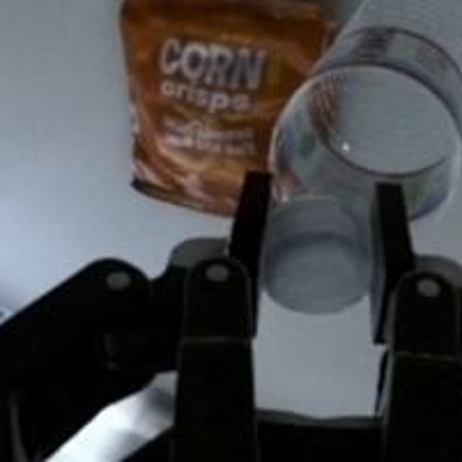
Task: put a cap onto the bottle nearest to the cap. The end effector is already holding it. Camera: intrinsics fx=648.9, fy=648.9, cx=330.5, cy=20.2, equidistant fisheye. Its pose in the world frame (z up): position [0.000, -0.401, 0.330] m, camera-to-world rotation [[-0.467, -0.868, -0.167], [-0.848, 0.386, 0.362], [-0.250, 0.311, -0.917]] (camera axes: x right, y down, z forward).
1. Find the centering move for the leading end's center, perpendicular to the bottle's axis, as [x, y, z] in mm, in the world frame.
[-9.5, 5.2, 0.0]
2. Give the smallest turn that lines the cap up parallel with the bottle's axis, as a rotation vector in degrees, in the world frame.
[-14, 8, 0]
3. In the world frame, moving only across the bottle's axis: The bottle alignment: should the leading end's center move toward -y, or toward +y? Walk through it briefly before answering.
Move to the right ≈ 3.5 mm, along [-0.74, -0.68, 0.00]
Move away from the viewer ≈ 10.2 mm, along [-0.68, 0.74, 0.00]
y: 3.5 × -0.68 + 10.2 × 0.74 = 5.2 mm
Answer: +y
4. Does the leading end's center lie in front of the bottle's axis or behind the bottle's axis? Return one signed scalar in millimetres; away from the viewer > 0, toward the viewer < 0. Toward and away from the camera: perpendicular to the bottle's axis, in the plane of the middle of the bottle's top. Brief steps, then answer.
Leading end at (316, 239), bottle at (338, 221)
Gap along the axis ≈ 23.4 mm
Pushed straight on, it lands at (338, 190)
Its miss has a component of 28.3 px toward the viewer
Scale that way ≈ 2.76 px/mm
Offset = 28.3 / 2.76 = 10.3 mm
Answer: -10.3
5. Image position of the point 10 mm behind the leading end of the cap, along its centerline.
(316, 265)
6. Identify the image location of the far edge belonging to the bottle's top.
(323, 255)
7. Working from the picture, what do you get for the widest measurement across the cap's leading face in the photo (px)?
113
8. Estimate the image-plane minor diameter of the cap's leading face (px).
86
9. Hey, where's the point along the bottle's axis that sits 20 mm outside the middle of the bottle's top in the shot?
(320, 263)
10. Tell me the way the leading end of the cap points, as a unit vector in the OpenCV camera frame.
[-0.02, -0.33, 0.94]
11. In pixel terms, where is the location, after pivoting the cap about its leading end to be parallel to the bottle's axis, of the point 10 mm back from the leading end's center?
(305, 264)
